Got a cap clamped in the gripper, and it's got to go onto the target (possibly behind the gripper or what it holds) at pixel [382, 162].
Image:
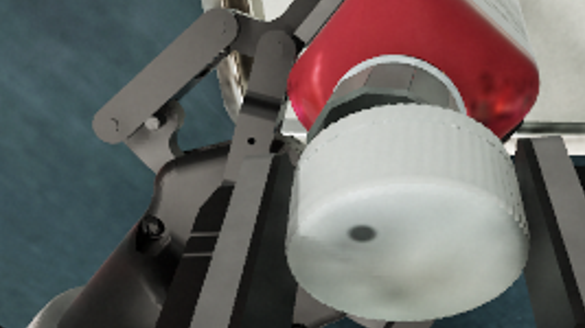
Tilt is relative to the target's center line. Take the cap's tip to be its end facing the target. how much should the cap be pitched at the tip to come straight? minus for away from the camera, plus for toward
-14.6°
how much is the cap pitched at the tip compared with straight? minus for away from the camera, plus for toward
+14.6°
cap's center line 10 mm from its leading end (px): (405, 227)
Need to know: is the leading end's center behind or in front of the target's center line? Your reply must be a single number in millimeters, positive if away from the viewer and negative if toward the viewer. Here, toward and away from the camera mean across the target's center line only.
-4.6
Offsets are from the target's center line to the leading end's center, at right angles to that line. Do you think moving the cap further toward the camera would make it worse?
Yes
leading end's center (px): (403, 185)
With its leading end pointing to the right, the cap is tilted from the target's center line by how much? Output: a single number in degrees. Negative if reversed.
-13.5
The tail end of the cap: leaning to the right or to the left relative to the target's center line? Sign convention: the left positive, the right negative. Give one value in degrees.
-13.5
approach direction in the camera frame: [0.18, -0.45, 0.87]
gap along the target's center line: 13.8 mm
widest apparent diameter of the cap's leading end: 220 px
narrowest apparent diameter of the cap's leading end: 146 px
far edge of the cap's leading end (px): (377, 247)
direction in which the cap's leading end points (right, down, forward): [0.00, -0.70, 0.72]
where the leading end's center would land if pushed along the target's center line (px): (412, 151)
